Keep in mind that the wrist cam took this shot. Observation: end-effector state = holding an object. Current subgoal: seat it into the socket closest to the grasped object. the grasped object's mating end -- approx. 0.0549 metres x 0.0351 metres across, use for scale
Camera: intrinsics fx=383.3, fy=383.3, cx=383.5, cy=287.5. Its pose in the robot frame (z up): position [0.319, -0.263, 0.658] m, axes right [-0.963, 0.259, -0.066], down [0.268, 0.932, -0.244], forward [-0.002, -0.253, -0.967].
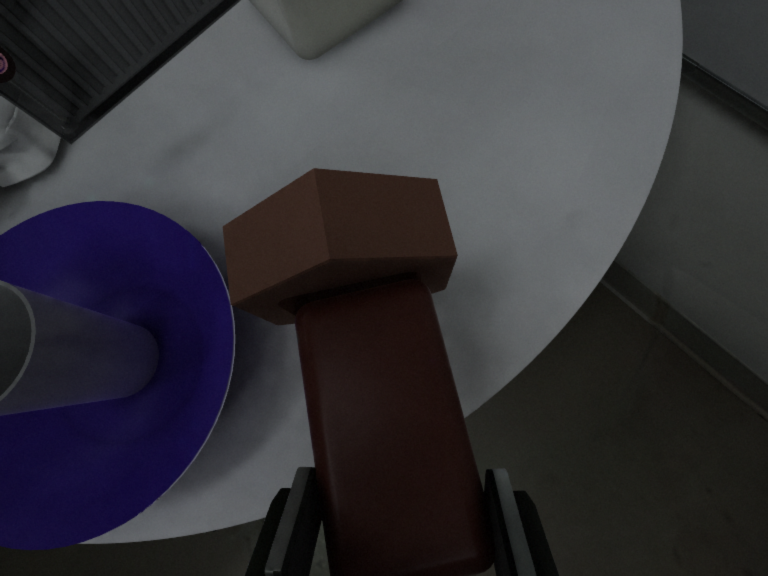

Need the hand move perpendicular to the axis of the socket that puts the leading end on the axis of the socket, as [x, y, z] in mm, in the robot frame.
[4.4, -0.3, -5.6]
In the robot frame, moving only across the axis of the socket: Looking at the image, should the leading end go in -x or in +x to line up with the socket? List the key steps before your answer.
Move right ≈ -3.9 mm, along [-0.99, 0.06, -0.09]
Move away from the camera ≈ 6.0 mm, along [0.09, -0.01, -1.00]
x: -3.9 × -0.99 + 6.0 × 0.09 = 4.4 mm
Answer: +x
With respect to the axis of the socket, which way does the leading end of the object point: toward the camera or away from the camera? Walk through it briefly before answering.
If it were straight, the object would be seen about 76° from end-on
It's seen about 73° from end-on
Its rear end leans 76 - 73 = 3° toward the camera, so its leading end points away from the camera
Answer: away
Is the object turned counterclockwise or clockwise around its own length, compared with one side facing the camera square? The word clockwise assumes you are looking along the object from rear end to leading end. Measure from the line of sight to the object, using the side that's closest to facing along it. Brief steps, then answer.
Across its leading end, its midline runs from (308, 310) to (418, 285)
Square to the camera, that would run from (307, 309) to (418, 287)
So it's rolled about 5° counterclockwise
Answer: counterclockwise
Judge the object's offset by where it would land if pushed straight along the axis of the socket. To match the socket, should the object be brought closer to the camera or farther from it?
Farther
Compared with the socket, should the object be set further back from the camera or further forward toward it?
Further back
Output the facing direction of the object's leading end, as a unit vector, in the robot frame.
[-0.05, -1.00, -0.06]
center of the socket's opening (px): (353, 296)
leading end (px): (363, 298)
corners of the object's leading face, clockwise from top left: (298, 302), (418, 274), (419, 294), (316, 318)
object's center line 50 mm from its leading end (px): (387, 420)
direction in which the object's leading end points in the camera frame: [-0.20, -0.93, 0.31]
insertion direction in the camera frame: [-0.20, -0.95, 0.25]
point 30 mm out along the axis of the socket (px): (366, 364)
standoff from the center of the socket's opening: 3.0 mm
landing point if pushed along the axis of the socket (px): (362, 291)
